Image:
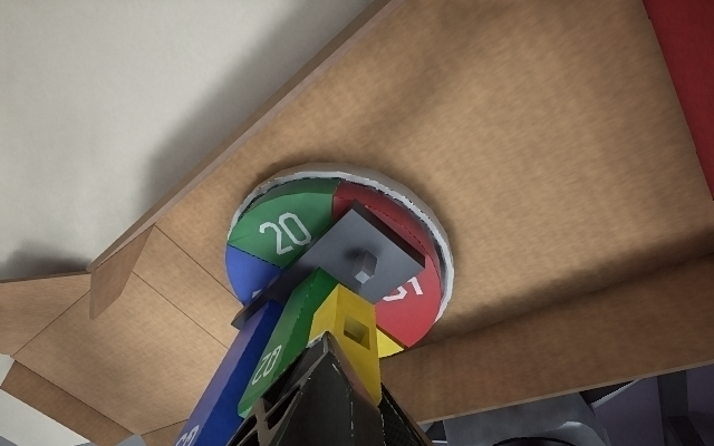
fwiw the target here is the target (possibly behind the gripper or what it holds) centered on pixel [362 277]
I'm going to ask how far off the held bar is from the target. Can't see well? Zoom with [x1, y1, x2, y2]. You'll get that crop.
[250, 180, 460, 390]
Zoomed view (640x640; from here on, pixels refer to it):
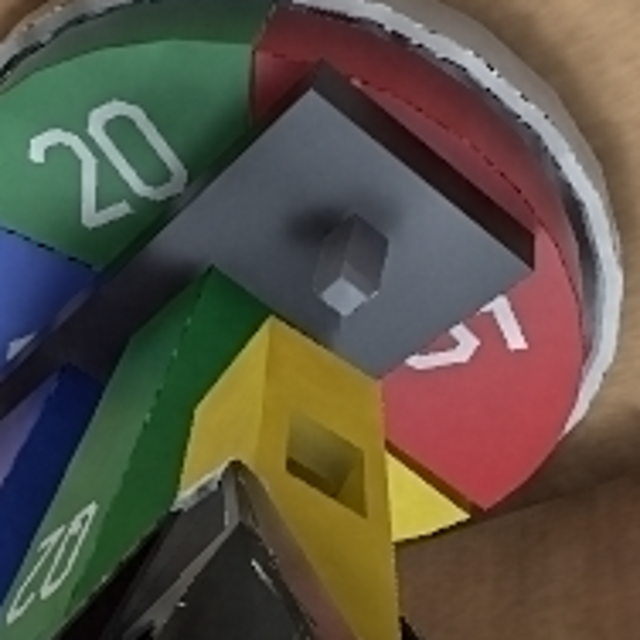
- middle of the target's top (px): (342, 297)
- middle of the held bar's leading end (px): (287, 395)
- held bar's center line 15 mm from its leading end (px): (281, 489)
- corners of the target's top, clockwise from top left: (311, 295), (340, 272), (374, 299), (345, 321)
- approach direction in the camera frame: [0.18, -0.53, 0.83]
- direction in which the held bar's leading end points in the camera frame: [0.00, -0.33, 0.94]
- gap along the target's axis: 23.8 mm
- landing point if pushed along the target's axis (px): (328, 252)
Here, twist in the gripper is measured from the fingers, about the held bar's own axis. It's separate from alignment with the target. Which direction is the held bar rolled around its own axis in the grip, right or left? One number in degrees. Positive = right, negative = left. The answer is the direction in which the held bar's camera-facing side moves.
-14.2
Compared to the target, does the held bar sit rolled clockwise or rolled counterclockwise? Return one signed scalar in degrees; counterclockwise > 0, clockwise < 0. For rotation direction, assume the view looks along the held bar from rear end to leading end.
+5.4
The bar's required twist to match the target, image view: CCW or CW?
CW
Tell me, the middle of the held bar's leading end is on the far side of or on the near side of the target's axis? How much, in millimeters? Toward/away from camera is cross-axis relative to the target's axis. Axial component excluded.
near side, 6.6 mm
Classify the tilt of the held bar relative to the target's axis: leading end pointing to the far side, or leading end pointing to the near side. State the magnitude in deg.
far side, 15.4 degrees
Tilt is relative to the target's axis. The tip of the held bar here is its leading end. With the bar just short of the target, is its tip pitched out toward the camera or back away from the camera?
Back away from the camera
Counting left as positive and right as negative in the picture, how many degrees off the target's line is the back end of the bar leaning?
-7.0°
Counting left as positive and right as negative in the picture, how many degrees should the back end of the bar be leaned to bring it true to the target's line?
7.0°
